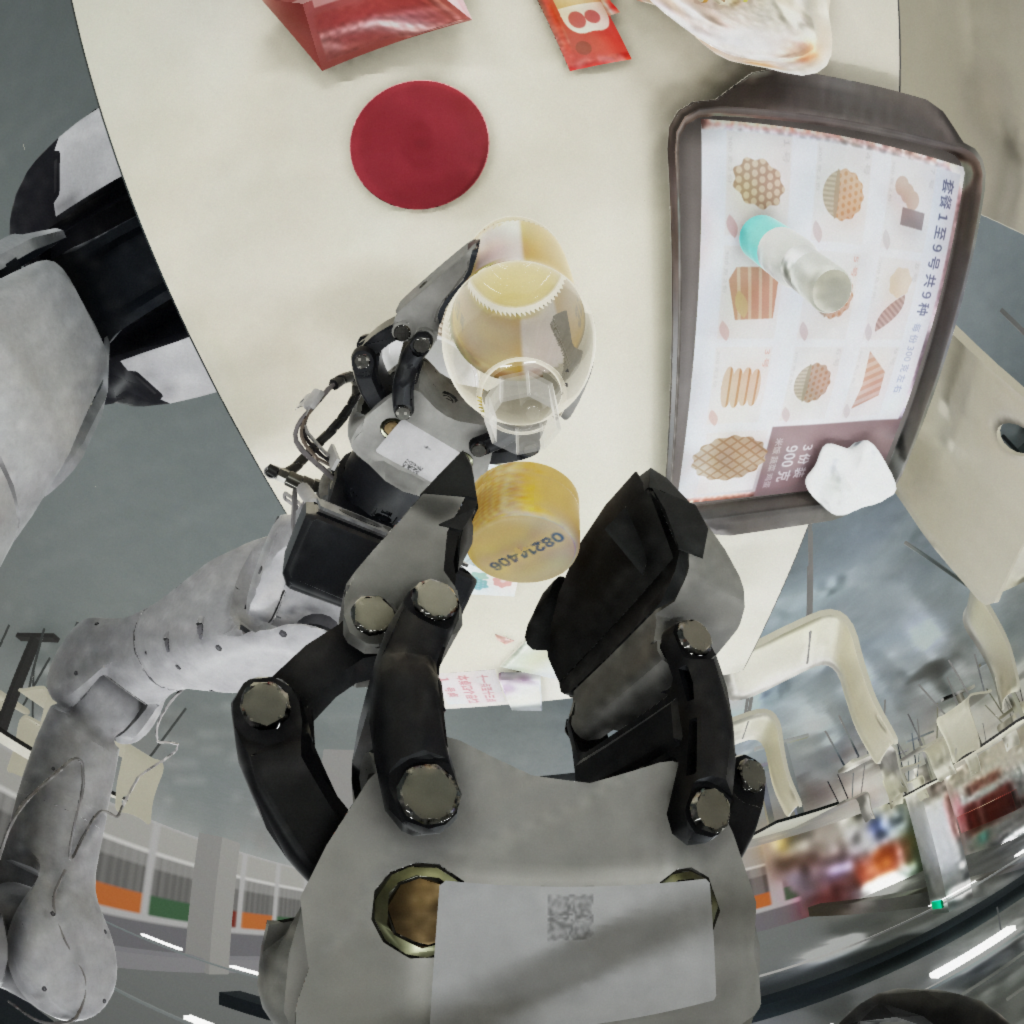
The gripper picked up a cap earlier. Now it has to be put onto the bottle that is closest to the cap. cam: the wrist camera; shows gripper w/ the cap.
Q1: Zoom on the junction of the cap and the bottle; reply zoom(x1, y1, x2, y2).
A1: zoom(400, 330, 630, 560)
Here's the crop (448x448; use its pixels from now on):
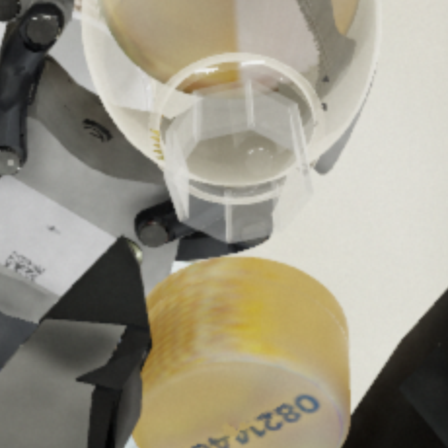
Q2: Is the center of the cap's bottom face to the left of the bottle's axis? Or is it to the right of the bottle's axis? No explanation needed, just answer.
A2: left
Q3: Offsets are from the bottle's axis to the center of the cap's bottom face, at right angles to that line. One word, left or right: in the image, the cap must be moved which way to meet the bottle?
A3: right
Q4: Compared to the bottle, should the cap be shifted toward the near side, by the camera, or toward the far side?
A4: Toward the near side, 2.7 mm.
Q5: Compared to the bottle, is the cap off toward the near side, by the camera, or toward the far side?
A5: Toward the far side, 2.7 mm.
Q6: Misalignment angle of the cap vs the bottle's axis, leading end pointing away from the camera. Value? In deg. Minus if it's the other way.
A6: -1
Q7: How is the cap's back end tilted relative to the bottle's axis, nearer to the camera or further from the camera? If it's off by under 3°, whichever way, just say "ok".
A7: ok
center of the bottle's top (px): (239, 186)
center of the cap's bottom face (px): (242, 334)
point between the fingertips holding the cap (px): (243, 328)
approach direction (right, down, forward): [-0.02, -0.72, 0.70]
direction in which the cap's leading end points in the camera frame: [0.05, -0.72, 0.69]
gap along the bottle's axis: 30.5 mm
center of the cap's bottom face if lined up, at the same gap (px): (247, 319)
